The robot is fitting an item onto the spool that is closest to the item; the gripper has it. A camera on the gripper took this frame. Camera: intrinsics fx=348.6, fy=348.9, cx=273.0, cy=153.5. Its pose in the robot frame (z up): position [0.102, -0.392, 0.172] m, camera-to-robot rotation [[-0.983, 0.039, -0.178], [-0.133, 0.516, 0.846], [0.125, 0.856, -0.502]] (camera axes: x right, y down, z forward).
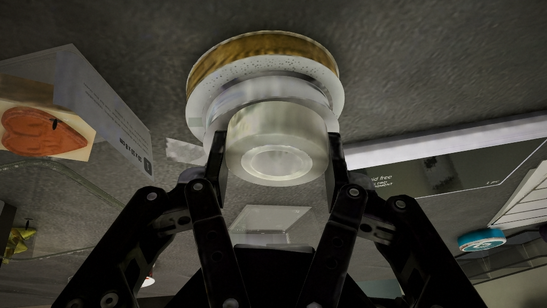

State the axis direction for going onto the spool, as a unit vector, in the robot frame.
[0.00, 0.00, -1.00]
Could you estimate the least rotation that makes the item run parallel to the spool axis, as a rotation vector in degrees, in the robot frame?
[0, -9, 0]
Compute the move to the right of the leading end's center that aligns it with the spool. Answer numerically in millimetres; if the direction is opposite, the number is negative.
-2.7
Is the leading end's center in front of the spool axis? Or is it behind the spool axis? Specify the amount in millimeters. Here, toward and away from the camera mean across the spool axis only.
in front, 21.7 mm
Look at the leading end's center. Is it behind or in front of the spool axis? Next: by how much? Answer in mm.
in front, 21.7 mm
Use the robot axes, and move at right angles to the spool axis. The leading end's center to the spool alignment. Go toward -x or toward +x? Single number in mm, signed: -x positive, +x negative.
+2.0
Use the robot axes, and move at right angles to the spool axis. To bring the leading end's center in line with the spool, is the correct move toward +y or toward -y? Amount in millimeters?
+y, 21.8 mm
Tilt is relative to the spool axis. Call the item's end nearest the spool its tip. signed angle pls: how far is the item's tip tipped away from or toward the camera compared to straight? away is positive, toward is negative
+2°
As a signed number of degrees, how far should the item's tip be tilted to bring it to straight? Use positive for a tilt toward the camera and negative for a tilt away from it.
+2°
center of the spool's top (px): (272, 142)
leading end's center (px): (275, 132)
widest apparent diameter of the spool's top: 138 px
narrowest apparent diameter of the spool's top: 74 px
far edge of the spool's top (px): (277, 172)
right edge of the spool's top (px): (339, 132)
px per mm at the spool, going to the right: 1.6
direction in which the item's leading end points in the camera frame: [0.03, -0.85, 0.52]
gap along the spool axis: 7.8 mm
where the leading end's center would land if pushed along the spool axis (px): (273, 120)
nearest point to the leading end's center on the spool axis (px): (273, 153)
